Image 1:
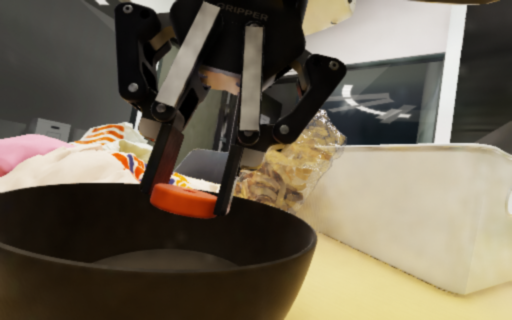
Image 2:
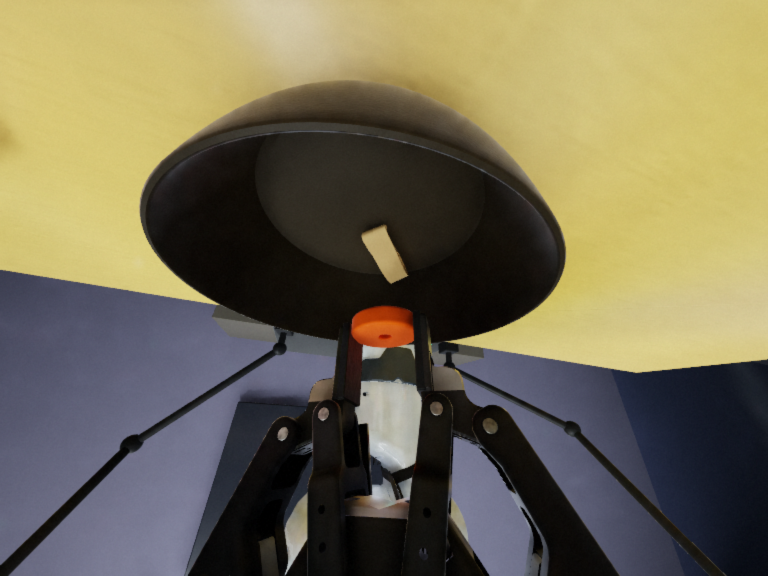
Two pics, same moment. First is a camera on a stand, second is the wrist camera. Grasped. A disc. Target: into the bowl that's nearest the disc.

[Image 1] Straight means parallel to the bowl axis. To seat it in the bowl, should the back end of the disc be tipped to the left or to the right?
left

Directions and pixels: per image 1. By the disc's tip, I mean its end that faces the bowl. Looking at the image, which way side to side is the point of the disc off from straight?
Left

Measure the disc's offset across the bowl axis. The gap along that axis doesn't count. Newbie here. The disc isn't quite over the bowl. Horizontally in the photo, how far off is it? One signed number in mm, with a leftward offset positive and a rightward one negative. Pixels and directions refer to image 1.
-1.3 mm

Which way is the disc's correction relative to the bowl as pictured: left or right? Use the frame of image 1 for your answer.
Left

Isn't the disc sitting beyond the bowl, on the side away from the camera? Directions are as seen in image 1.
No

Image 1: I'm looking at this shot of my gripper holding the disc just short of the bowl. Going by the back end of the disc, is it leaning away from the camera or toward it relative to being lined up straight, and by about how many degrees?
Away from the camera, 2°

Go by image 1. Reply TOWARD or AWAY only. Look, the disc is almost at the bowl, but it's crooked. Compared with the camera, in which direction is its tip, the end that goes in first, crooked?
TOWARD
